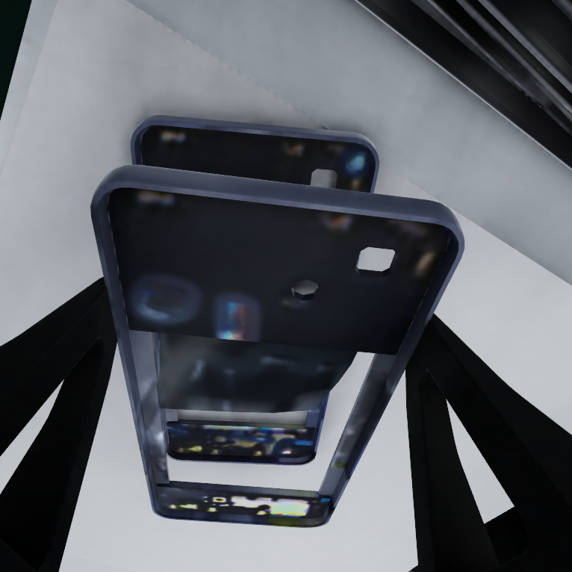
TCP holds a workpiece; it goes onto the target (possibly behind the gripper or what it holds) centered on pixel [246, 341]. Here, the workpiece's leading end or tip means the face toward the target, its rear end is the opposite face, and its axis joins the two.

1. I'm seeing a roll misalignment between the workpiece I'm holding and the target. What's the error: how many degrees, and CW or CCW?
2° CW

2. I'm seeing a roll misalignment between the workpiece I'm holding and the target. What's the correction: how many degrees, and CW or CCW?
2° CCW

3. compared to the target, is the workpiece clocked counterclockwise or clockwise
clockwise

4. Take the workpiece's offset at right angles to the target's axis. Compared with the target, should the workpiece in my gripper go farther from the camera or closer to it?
It should go farther from the camera.

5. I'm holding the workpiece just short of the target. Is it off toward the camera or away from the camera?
It's off toward the camera.

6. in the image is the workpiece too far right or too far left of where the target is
too far right

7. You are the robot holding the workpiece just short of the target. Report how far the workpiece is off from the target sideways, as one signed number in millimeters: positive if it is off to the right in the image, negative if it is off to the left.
+5 mm

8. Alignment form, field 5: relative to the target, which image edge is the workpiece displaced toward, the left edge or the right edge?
Right edge

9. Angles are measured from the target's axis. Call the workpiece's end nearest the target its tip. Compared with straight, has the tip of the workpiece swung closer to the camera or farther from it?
closer

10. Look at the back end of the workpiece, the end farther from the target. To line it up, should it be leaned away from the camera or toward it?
Toward it

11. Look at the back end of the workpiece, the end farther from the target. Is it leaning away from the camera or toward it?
Away
